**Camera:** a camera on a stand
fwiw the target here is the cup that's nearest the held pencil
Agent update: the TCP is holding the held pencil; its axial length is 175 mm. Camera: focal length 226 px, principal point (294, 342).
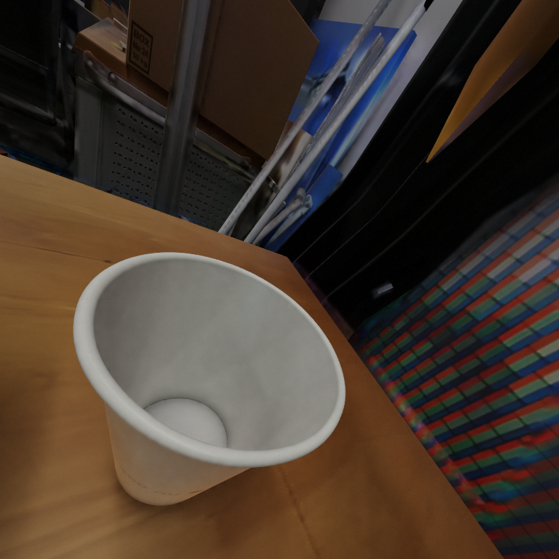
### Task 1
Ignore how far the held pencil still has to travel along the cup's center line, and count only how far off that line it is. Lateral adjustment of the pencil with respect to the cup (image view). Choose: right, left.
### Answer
Left
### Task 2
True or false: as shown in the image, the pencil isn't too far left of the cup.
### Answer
True
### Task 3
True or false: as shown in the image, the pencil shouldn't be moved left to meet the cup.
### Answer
False
